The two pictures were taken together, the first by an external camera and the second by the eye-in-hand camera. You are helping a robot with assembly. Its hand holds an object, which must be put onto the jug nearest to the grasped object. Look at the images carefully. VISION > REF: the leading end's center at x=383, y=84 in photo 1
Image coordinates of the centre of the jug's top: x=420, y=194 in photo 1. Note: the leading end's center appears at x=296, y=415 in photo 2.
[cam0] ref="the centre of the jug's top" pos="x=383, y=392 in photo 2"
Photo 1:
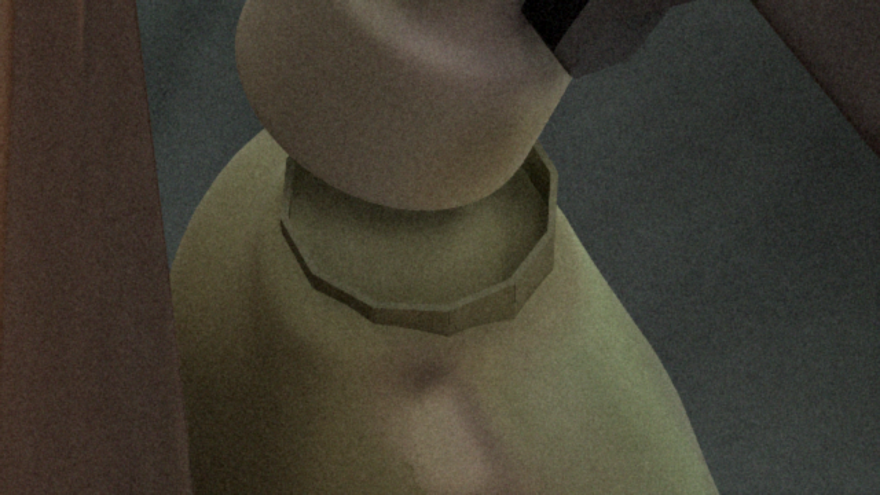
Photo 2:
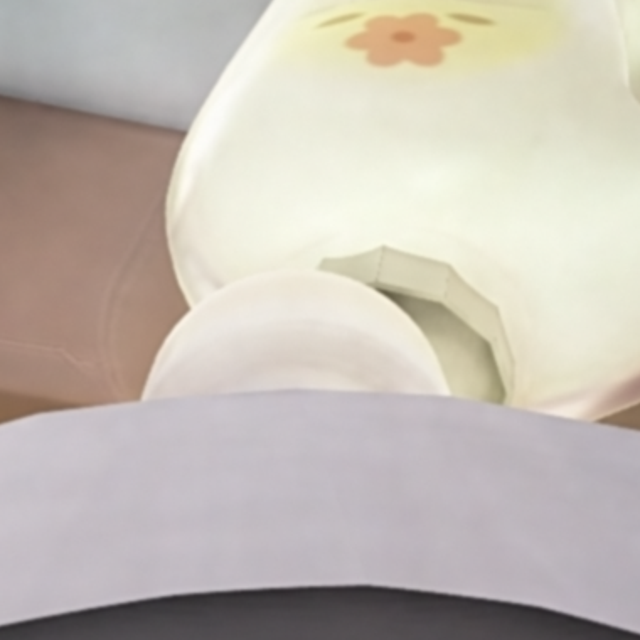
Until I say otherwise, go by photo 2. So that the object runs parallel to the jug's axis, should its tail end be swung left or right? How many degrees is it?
Left, 6°

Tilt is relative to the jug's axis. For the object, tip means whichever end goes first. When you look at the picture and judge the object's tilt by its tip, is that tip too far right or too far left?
The tip is too far left.

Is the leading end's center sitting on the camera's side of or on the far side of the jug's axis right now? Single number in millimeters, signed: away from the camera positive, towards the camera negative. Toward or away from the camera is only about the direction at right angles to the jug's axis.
-0.4

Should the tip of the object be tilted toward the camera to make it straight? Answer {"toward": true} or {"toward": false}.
{"toward": true}

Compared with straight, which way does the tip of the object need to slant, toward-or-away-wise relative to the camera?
Toward the camera
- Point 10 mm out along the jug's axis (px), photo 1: x=419, y=162
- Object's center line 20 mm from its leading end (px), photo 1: x=423, y=15
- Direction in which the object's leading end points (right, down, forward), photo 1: [-0.37, 0.57, 0.74]
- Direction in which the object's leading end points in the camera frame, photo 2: [0.01, -0.27, 0.96]
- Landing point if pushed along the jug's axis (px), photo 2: x=308, y=372
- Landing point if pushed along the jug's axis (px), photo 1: x=384, y=131
